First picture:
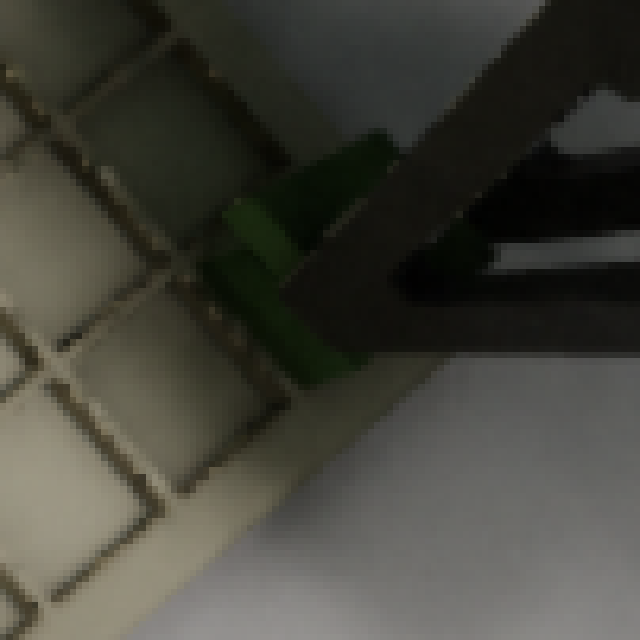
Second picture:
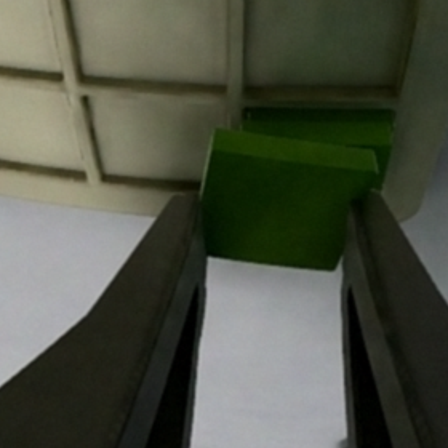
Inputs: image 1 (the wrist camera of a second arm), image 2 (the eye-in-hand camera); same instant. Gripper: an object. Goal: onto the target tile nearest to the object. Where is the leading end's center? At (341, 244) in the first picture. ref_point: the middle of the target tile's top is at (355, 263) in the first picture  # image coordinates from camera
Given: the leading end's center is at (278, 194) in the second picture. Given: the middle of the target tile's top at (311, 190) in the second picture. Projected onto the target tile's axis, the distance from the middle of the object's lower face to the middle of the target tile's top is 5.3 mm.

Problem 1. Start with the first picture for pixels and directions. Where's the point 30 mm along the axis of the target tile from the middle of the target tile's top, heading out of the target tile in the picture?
(591, 185)
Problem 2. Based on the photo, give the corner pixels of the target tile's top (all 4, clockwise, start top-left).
(244, 246), (352, 155), (465, 280), (357, 373)
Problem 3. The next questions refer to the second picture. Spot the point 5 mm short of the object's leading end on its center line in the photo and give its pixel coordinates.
(278, 216)
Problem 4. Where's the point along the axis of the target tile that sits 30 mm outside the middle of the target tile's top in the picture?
(314, 345)
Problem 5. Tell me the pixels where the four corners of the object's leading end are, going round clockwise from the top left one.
(213, 126), (374, 148), (333, 250), (192, 231)
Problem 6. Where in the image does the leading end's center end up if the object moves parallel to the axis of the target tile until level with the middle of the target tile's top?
(279, 170)
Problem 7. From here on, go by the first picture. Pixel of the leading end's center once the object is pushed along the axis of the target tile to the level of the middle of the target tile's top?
(304, 256)
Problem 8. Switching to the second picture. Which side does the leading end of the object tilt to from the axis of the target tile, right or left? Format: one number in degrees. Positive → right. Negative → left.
-1
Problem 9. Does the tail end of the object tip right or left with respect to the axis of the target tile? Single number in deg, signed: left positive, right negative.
-1
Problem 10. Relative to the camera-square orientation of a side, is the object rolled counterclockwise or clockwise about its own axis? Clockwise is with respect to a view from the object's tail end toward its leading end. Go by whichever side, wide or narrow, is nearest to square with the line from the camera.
clockwise
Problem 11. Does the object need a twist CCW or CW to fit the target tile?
It needs a 10° twist CCW.
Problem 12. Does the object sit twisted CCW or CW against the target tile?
It sits twisted 10° CW.
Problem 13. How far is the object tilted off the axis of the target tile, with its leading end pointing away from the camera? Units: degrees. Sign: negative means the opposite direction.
9
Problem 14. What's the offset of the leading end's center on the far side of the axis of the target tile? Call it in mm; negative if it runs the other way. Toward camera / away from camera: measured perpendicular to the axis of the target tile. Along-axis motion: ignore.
-6.0
